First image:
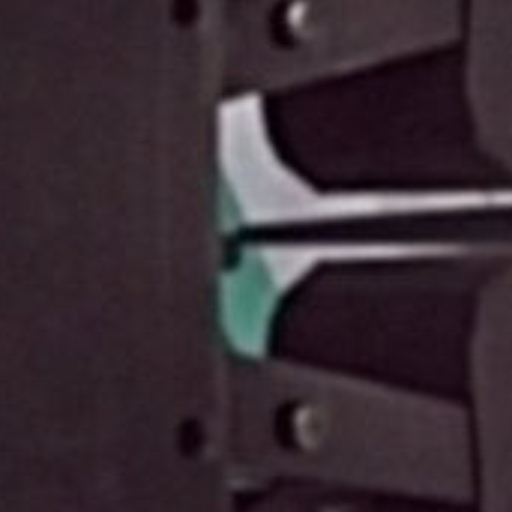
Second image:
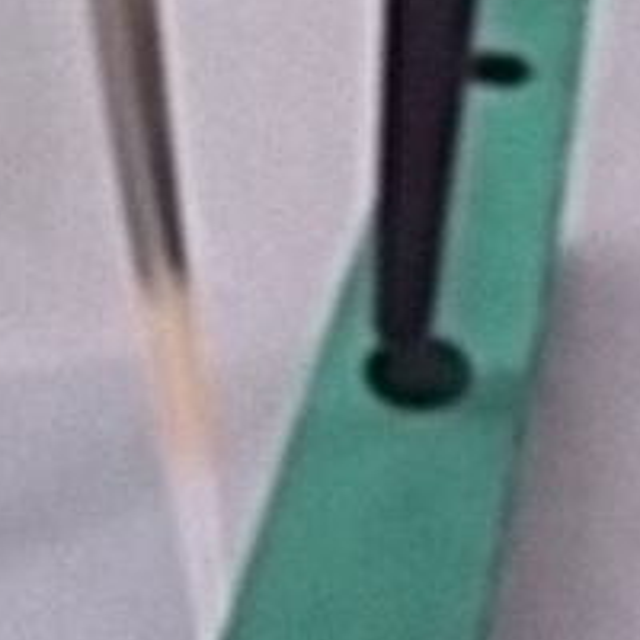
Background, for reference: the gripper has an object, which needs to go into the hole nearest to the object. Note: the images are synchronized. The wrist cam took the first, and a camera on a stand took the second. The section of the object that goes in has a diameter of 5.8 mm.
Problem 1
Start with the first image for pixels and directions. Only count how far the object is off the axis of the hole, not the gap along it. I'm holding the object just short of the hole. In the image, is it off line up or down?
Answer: up

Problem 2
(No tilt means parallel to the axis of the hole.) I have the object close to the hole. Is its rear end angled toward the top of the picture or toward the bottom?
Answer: Bottom

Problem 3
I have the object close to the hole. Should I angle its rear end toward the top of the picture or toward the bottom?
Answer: Top
